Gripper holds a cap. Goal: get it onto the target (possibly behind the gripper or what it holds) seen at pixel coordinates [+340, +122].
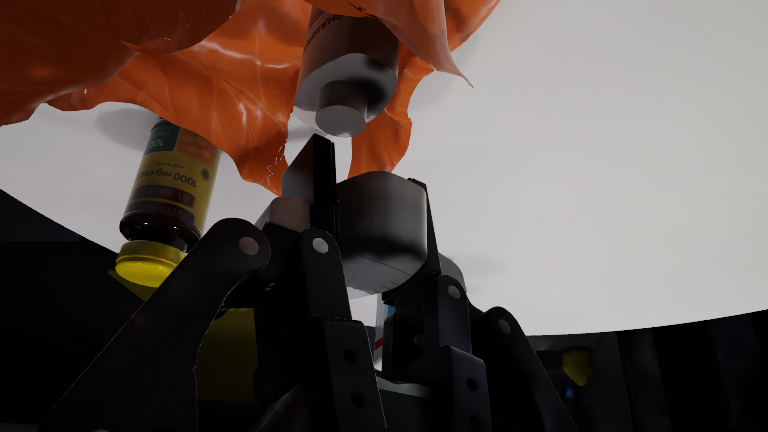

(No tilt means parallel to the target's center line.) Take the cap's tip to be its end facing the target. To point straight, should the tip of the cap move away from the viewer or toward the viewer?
toward

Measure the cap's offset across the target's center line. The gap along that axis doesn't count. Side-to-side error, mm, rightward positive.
9 mm

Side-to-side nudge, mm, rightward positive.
-9 mm

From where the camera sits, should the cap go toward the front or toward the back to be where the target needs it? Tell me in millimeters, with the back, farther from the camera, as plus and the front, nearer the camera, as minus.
+7 mm
